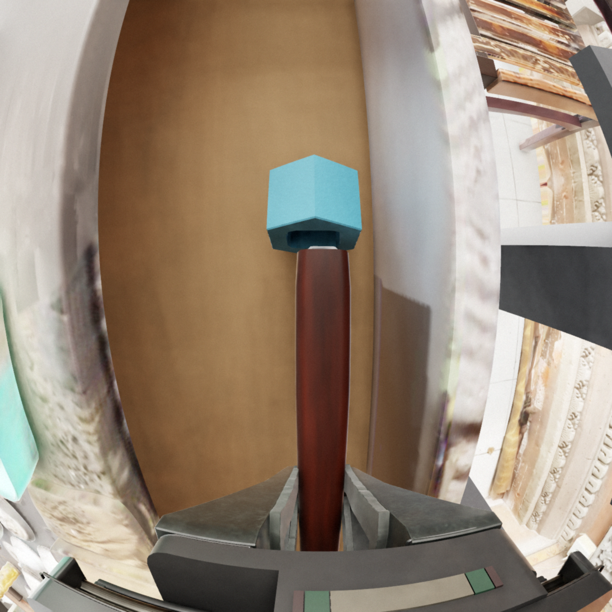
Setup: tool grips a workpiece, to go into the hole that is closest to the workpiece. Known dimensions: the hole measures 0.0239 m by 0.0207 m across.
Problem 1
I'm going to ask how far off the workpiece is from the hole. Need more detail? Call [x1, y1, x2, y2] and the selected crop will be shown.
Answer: [160, 190, 420, 450]
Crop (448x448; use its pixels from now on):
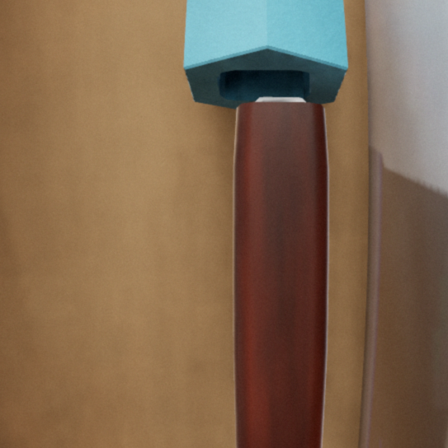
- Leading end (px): (280, 102)
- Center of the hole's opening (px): (265, 86)
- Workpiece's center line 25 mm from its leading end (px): (280, 207)
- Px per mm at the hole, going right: 3.9
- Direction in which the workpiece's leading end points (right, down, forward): [0.01, -0.98, 0.18]
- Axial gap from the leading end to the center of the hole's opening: 7 mm
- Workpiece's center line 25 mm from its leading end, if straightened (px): (281, 207)
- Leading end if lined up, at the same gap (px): (265, 113)
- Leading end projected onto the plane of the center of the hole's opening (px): (279, 74)

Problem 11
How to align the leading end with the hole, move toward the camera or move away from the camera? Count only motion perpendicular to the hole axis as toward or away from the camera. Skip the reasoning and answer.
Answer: Away

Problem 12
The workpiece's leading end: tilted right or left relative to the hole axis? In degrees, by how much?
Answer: Right, 1°

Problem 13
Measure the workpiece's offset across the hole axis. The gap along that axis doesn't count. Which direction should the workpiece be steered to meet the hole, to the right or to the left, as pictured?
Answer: It should be steered to the left.

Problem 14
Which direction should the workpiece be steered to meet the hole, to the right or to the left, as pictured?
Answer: It should be steered to the left.

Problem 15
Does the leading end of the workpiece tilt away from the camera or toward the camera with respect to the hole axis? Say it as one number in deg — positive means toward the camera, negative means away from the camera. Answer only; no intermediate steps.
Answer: 0
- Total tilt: 1°
